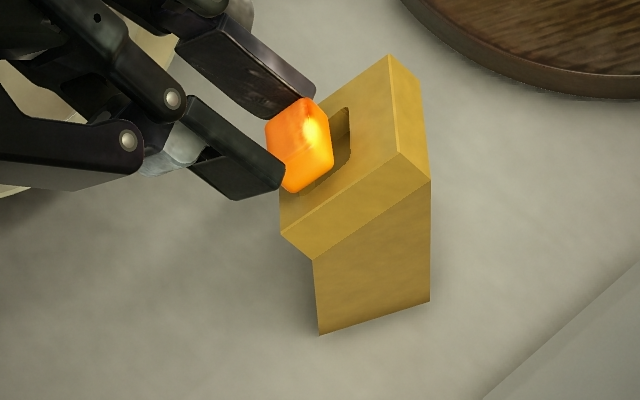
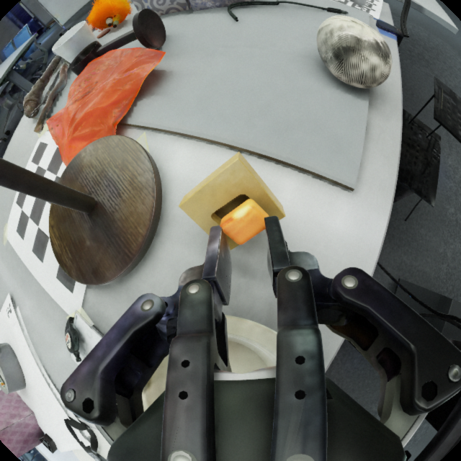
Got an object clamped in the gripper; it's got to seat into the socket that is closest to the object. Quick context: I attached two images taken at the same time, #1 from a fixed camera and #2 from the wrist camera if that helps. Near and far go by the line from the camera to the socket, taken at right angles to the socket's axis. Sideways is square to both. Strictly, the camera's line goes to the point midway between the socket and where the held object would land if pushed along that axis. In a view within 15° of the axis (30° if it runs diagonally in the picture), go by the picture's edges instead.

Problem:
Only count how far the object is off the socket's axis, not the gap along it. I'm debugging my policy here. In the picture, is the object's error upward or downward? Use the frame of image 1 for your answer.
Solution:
Downward
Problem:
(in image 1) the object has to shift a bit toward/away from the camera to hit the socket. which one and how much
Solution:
away, 2 mm
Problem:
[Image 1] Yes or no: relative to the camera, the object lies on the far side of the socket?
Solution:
No
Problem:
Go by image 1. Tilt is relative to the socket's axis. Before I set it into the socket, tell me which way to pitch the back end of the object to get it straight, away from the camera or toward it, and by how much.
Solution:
Away from the camera by 9°
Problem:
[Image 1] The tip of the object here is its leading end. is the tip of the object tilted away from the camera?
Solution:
yes
